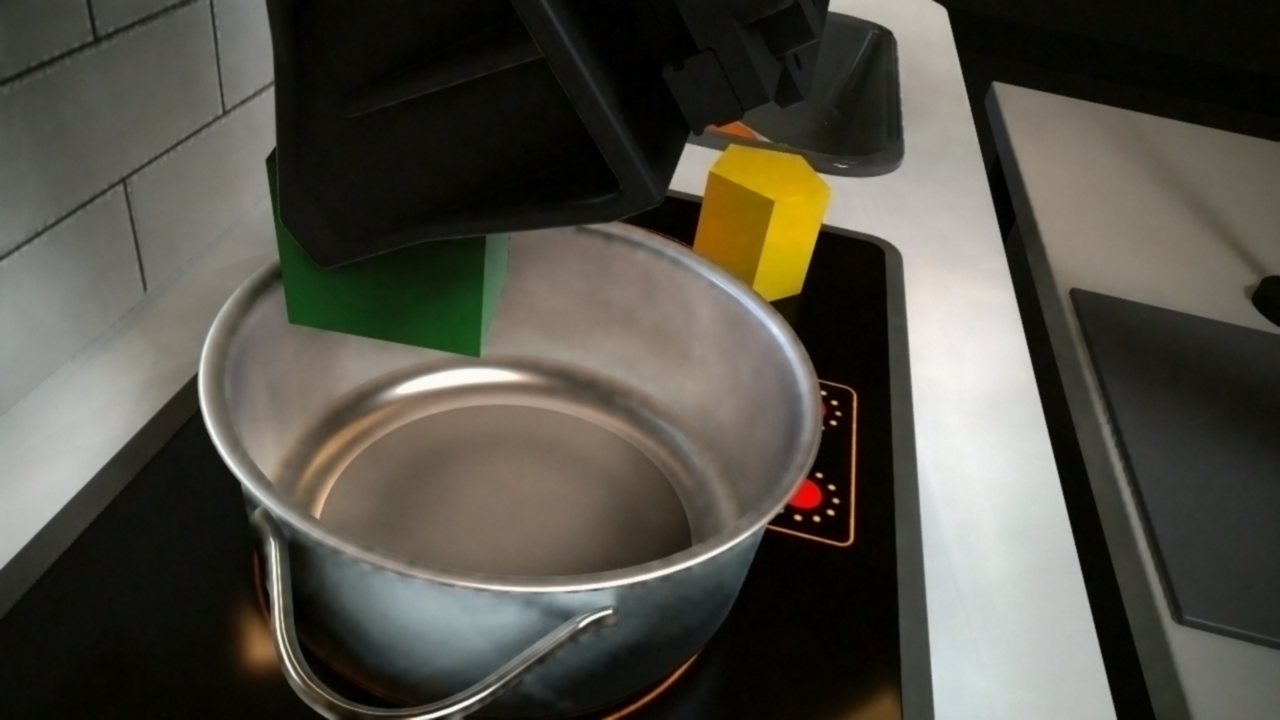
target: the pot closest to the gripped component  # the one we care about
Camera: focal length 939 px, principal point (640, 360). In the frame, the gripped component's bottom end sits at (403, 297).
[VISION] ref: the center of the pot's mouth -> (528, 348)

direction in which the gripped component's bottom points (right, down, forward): [-0.15, 0.70, 0.69]
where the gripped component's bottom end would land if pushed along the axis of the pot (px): (403, 310)
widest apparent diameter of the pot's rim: 592 px
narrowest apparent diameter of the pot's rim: 364 px

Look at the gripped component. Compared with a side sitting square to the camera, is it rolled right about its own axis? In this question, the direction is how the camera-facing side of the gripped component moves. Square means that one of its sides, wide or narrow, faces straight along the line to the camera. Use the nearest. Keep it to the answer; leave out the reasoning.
no

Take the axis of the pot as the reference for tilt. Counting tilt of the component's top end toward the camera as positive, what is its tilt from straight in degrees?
7°

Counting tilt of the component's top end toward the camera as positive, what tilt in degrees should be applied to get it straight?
-7°

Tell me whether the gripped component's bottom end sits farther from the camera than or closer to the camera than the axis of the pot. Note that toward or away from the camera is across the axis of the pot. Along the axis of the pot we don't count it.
farther

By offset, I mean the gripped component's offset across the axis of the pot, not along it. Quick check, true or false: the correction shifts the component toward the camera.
True
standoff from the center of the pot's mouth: 3 mm
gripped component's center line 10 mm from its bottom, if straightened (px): (403, 255)
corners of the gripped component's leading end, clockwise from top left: (334, 241), (507, 273), (479, 358), (288, 323)

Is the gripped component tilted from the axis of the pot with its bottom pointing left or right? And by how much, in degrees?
0°
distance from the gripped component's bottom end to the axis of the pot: 28 mm
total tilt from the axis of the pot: 7°
